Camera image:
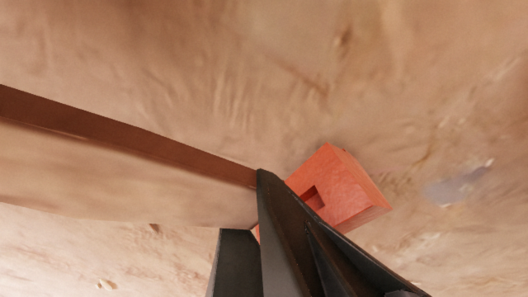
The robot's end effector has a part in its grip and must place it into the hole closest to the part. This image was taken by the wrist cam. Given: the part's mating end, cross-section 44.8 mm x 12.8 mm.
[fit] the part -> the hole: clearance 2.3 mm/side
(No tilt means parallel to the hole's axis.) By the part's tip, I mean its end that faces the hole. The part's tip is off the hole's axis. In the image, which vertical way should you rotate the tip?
Up

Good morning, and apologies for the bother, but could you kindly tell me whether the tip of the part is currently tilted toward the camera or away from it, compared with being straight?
Toward

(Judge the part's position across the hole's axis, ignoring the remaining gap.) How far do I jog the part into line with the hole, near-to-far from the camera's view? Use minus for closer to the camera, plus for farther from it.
+3.6 mm

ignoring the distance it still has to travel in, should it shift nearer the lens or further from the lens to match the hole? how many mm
further from the lens, 3.6 mm

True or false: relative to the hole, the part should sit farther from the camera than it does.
True
